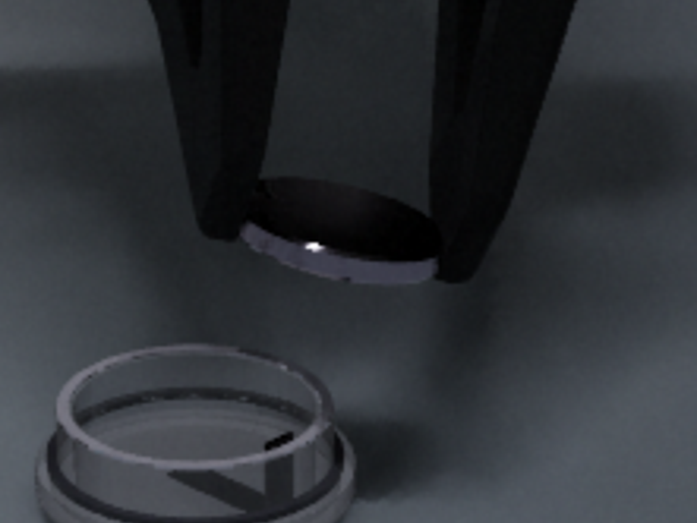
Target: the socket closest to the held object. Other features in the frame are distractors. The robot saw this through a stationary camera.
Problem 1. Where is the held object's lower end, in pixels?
[333, 248]

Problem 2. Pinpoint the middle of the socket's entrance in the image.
[194, 404]

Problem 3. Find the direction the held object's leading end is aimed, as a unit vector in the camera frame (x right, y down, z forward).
[-0.18, 0.92, 0.34]

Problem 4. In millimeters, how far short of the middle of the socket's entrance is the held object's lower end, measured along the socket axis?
14 mm

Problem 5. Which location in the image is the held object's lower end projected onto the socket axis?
[193, 269]

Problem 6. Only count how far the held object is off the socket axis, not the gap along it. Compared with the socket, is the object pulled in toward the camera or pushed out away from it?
Pushed out

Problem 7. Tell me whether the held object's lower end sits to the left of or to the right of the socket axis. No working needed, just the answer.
Right

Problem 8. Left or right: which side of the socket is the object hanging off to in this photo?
right

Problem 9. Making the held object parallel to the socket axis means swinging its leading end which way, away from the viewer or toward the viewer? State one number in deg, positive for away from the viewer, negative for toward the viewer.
4

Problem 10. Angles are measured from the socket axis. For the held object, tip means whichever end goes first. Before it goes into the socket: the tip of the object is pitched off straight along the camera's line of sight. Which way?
Toward the lens
